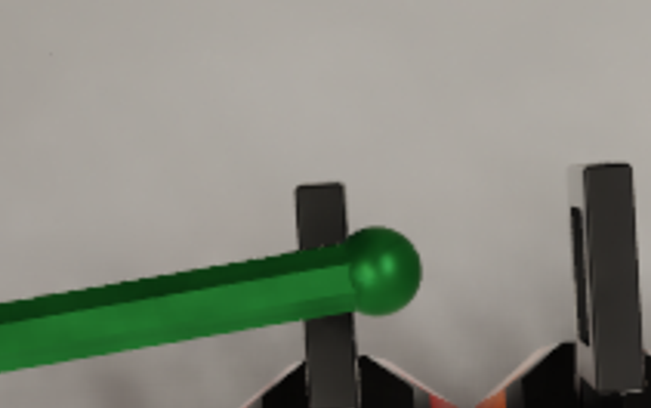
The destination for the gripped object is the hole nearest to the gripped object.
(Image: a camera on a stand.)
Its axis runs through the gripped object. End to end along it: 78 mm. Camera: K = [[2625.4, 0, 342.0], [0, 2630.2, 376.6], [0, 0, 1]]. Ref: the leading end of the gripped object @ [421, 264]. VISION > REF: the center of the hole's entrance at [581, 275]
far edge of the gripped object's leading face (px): [417, 264]
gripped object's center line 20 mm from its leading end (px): [87, 322]
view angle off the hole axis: 85°
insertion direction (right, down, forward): [1.00, -0.07, -0.01]
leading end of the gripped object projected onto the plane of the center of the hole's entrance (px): [590, 252]

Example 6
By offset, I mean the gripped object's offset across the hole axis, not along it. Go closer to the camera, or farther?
Farther.

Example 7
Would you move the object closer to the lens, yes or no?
No

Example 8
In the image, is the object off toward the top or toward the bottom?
Top

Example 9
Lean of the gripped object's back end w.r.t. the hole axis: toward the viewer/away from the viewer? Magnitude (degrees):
toward, 5°

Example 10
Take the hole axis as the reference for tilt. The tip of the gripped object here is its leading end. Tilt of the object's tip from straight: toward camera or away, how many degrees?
Away, 5°

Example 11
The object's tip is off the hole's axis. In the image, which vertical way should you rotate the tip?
Down

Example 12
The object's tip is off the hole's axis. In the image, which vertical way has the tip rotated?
Up
